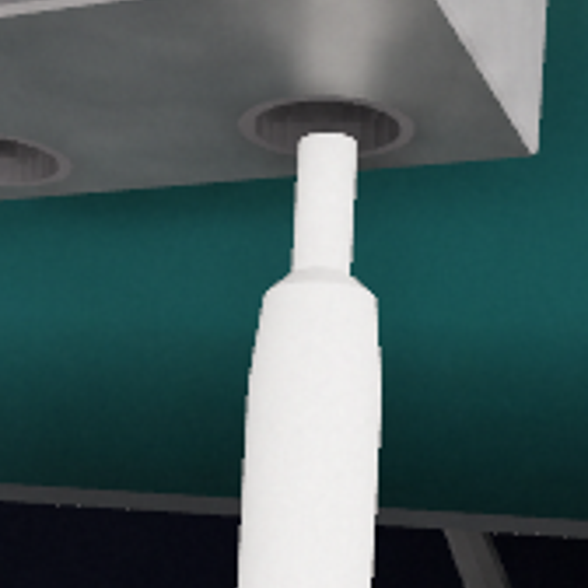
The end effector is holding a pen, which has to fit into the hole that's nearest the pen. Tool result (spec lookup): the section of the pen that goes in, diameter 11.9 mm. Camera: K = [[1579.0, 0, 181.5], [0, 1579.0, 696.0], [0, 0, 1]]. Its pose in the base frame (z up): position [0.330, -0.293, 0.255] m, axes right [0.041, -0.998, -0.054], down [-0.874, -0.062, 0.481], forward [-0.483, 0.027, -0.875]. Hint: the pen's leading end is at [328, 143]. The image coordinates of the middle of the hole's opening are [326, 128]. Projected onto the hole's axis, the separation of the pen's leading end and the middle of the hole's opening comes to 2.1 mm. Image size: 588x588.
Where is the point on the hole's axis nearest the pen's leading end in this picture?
[324, 151]
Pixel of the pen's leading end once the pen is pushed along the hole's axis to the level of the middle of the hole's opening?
[329, 120]
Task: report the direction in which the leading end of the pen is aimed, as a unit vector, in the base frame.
[0.87, 0.01, -0.49]
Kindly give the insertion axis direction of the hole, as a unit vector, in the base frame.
[0.88, 0.00, -0.48]
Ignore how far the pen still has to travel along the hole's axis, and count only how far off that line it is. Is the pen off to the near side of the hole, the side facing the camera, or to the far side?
near
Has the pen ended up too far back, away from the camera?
No
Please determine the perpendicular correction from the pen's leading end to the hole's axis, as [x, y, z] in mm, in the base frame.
[-1.0, 0.2, -1.8]
